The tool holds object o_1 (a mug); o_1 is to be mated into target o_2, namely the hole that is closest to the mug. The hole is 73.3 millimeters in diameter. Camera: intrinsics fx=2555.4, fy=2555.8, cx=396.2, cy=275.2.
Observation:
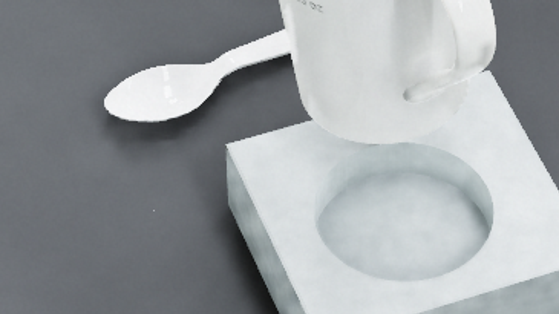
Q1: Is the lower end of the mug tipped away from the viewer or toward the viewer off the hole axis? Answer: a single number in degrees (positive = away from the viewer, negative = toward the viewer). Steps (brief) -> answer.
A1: Lower end at (384, 85)
30 mm back along its center line: (380, 30)
If it were straight, that would be at (386, 34)
The difference has a component of 3.6 px away from the viewer
At about 1.84 px/mm, that's 3.6 / 1.84 = 2.0 mm
Its upper end leans asin(2.0 / 30) = 4° that way, so its lower end points toward the viewer
Answer: -4
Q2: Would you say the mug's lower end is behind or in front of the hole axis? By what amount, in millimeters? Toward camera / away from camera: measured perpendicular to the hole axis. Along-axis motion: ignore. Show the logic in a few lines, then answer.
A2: Lower end at (384, 85), hole at (403, 210)
Gap along the axis ≈ 33.8 mm
Pushed straight in, it lands at (383, 141)
Its miss has a component of 68.5 px away from the viewer
Scale that way ≈ 1.85 px/mm
Offset = 68.5 / 1.85 = 37.0 mm
Answer: Behind, 37.0 mm
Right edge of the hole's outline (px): (494, 213)
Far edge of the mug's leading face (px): (387, 28)
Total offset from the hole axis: 38.2 mm
